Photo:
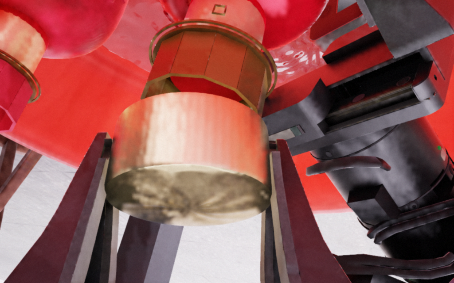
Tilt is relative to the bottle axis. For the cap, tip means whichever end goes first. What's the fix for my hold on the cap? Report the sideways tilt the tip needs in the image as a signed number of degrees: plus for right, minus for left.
11°

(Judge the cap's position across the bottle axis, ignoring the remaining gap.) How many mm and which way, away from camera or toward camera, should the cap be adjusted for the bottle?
6.4 mm away from the camera.
